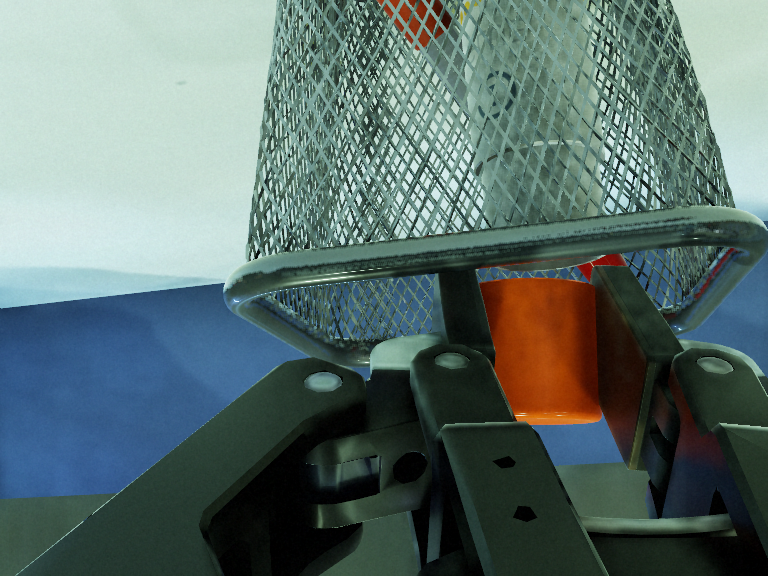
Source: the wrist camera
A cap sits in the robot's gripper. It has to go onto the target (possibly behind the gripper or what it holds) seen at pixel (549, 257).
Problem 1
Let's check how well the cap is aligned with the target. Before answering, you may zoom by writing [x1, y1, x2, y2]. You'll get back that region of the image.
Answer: [320, 170, 650, 500]
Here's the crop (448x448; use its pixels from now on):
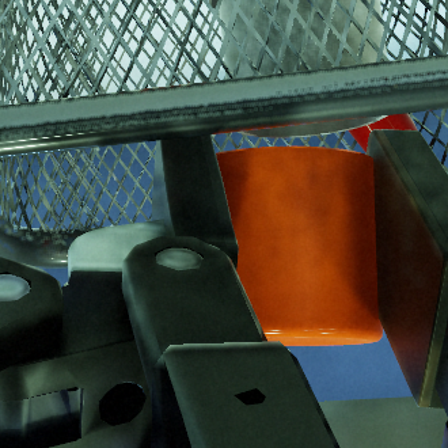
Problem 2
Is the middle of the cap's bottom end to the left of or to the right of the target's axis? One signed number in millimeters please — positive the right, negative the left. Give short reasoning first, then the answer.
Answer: Leading end at (281, 165), target at (310, 118)
Gap along the axis ≈ 7.1 mm
Pushed straight on, it lands at (276, 118)
Its miss has a component of 34.4 px to the left
Scale that way ≈ 6.94 px/mm
Offset = 34.4 / 6.94 = 5.0 mm
=> -5.0
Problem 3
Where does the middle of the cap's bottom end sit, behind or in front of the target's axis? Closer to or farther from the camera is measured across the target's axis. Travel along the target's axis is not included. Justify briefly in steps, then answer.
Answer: Leading end at (281, 165), target at (310, 118)
Gap along the axis ≈ 7.1 mm
Pushed straight on, it lands at (276, 118)
Its miss has a component of 3.8 px toward the viewer
Scale that way ≈ 1.7 px/mm
Offset = 3.8 / 1.7 = 2.2 mm
=> In front
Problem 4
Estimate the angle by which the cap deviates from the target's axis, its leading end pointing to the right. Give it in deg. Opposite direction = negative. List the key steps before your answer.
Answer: Leading end at (281, 165)
20 mm back along its center line: (284, 304)
If it were straight, that would be at (295, 303)
The difference has a component of 11.4 px to the left
At about 7.18 px/mm, that's 11.4 / 7.18 = 1.6 mm
Its back end leans asin(1.6 / 20) = 5° that way, so its leading end points to the right
=> +5
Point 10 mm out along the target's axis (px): (318, 184)
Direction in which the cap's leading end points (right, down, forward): [0.01, -0.98, 0.20]
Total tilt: 5°
